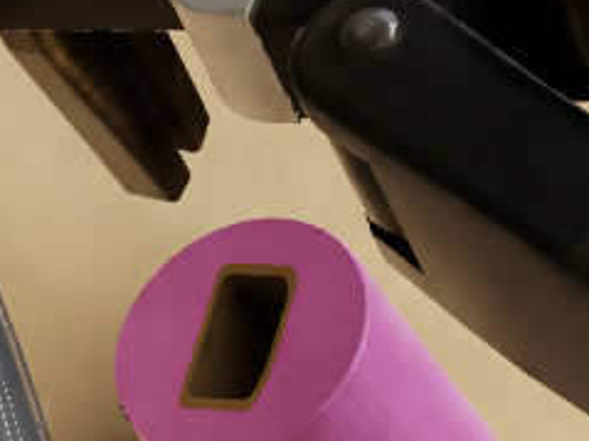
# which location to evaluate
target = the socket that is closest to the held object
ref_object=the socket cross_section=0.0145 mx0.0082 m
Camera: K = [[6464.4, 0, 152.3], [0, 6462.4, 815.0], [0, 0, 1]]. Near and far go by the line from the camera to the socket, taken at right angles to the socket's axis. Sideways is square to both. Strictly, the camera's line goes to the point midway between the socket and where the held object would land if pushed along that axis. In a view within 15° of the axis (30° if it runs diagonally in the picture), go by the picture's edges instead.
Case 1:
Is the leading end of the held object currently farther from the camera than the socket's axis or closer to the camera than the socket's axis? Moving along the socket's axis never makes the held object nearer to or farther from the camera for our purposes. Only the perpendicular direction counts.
closer
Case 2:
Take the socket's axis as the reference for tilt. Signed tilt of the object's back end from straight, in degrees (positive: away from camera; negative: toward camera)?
-4.5°
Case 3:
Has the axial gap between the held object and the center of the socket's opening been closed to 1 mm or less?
no
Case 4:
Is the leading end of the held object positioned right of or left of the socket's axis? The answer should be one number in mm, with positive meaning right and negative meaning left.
5
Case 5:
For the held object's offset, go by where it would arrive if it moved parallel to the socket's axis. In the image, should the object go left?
Yes
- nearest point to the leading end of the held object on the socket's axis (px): (102, 170)
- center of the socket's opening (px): (239, 336)
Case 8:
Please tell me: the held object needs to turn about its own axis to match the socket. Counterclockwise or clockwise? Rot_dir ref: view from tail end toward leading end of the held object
counterclockwise
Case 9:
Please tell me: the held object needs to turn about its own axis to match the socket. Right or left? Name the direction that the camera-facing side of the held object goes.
right
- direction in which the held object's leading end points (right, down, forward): [0.31, 0.45, 0.84]
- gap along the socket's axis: 32 mm
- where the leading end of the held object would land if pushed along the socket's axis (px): (305, 332)
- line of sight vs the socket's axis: 40.2°
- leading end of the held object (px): (170, 164)
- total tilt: 7.0°
